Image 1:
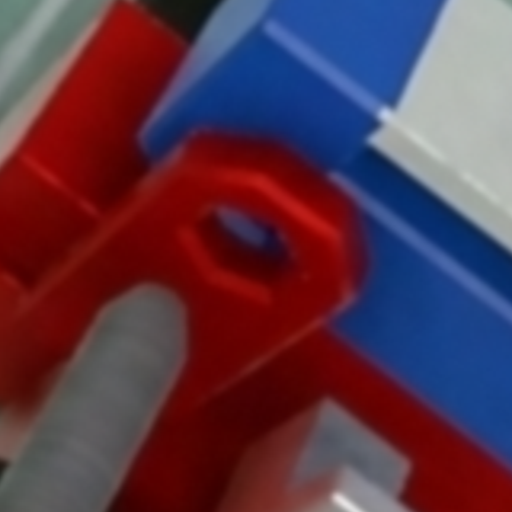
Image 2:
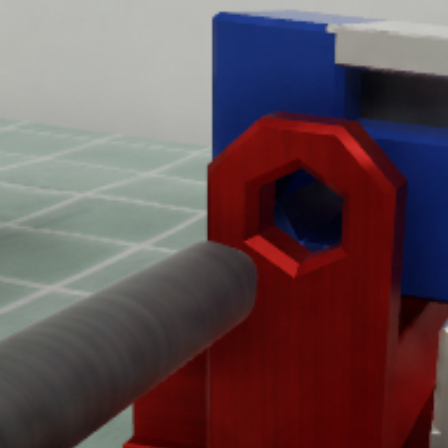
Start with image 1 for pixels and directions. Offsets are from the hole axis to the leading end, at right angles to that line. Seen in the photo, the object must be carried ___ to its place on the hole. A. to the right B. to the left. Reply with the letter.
A
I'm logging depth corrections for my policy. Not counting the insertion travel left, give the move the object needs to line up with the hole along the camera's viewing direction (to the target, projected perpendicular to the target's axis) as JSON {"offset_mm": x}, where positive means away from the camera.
{"offset_mm": -2.9}
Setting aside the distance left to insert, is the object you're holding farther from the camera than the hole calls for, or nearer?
Farther
